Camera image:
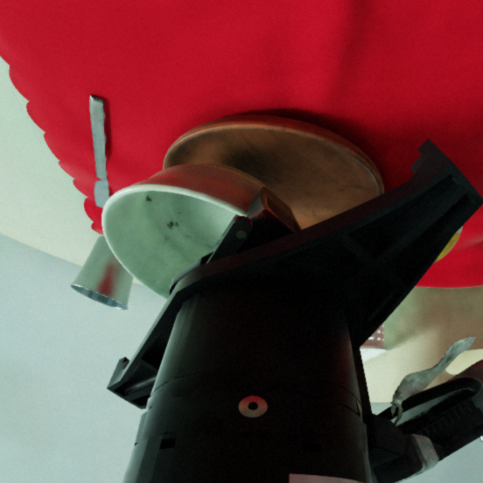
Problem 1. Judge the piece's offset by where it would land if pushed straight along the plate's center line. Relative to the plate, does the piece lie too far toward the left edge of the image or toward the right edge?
It lies too far toward the left edge.
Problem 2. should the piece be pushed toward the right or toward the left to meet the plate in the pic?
toward the right
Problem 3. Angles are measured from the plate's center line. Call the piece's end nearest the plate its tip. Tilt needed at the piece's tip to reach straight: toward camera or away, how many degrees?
Toward, 14.6°
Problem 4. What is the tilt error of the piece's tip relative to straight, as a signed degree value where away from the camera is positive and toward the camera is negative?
+14.6°
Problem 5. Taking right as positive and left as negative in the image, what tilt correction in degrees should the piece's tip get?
-7.2°
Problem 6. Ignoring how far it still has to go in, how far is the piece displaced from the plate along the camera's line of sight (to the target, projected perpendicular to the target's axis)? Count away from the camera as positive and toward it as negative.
+7 mm
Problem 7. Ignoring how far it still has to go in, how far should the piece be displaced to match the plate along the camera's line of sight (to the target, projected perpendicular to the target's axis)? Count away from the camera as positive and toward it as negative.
-7 mm
